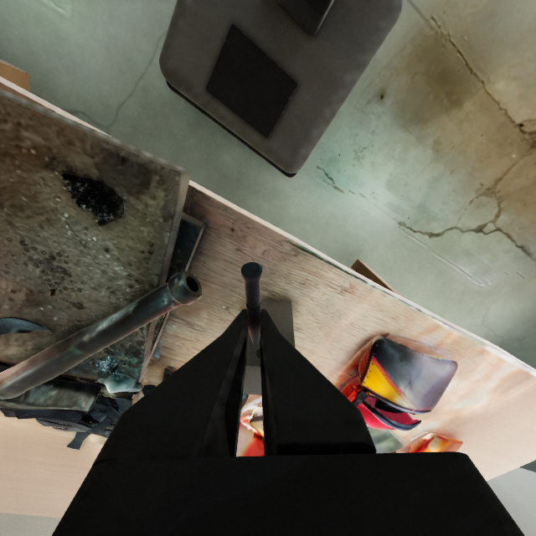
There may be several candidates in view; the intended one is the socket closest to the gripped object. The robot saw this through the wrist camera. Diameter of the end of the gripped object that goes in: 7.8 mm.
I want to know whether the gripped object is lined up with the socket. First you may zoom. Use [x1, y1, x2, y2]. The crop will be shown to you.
[220, 300, 320, 400]
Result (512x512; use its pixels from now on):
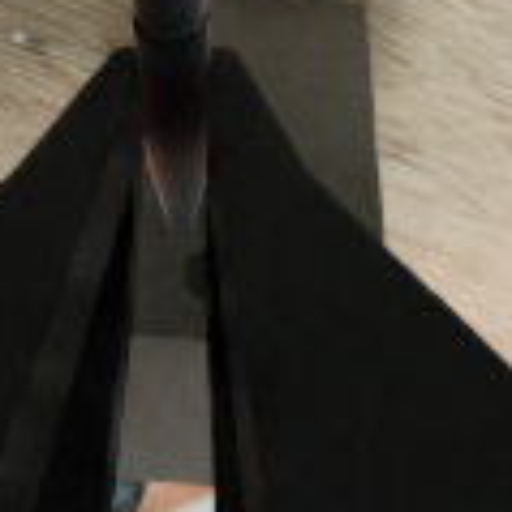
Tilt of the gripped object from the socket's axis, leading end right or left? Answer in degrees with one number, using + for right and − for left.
0.7
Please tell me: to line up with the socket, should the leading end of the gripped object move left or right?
right
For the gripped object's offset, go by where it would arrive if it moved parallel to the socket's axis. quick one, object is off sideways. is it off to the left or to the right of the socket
to the left
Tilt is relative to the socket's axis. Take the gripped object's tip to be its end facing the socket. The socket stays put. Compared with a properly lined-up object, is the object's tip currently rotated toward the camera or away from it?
The tip is rotated 19.9° away from the camera.
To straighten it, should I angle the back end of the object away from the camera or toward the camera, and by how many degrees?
Away from the camera, 19.9 degrees
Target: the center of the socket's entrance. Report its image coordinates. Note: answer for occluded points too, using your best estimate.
(212, 272)
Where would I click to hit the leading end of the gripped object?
(181, 225)
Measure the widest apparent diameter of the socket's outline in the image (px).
63
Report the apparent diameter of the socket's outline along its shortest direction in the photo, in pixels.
52
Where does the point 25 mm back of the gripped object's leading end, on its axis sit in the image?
(177, 141)
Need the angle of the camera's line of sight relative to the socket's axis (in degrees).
40.1
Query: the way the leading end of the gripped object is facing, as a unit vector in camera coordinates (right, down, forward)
[-0.02, 0.69, 0.72]
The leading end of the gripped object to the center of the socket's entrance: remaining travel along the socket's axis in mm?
9.6 mm
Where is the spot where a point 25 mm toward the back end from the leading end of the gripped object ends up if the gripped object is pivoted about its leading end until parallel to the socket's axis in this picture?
(181, 84)
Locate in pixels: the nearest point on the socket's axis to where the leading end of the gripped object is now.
(213, 224)
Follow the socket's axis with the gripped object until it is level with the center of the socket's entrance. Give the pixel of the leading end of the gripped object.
(181, 274)
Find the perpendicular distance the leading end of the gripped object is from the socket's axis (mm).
4.3
